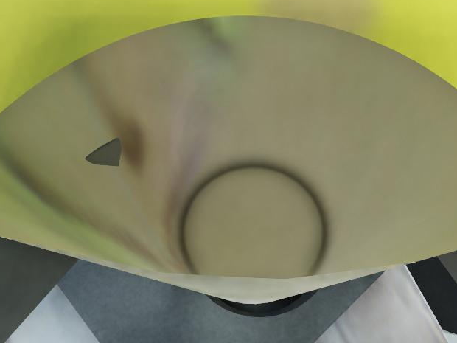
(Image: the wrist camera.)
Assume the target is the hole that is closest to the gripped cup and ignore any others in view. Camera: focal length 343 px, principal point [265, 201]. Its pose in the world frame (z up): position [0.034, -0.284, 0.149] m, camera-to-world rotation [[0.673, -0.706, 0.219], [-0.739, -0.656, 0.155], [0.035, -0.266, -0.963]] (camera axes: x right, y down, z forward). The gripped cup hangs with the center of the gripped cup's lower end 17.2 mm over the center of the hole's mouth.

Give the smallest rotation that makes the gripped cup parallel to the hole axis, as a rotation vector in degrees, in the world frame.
[6, -7, 0]
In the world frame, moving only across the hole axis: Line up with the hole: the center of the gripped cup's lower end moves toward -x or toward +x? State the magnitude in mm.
+x, 1.6 mm
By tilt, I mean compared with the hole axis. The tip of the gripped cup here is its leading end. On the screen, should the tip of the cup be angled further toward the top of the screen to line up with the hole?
Yes
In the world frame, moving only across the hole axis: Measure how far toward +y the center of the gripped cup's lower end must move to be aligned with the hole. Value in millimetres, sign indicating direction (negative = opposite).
-2.3
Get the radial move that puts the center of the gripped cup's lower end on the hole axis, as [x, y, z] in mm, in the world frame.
[1.6, -2.3, 0.0]
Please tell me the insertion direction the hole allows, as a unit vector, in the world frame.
[0.00, 0.00, -1.00]
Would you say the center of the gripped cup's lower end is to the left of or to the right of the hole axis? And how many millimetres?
left, 2.8 mm
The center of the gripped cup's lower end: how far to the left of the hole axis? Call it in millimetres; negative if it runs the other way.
+2.8
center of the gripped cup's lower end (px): [253, 227]
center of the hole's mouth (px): [260, 236]
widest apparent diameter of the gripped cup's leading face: 147 px
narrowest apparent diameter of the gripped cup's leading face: 138 px
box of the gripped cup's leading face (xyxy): [179, 164, 326, 303]
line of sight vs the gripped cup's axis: 20.3°
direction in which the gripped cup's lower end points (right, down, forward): [-0.04, 0.42, 0.91]
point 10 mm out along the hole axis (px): [260, 232]
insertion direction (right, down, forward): [-0.03, 0.27, 0.96]
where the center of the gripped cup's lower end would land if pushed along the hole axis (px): [253, 235]
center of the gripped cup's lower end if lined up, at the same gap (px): [261, 228]
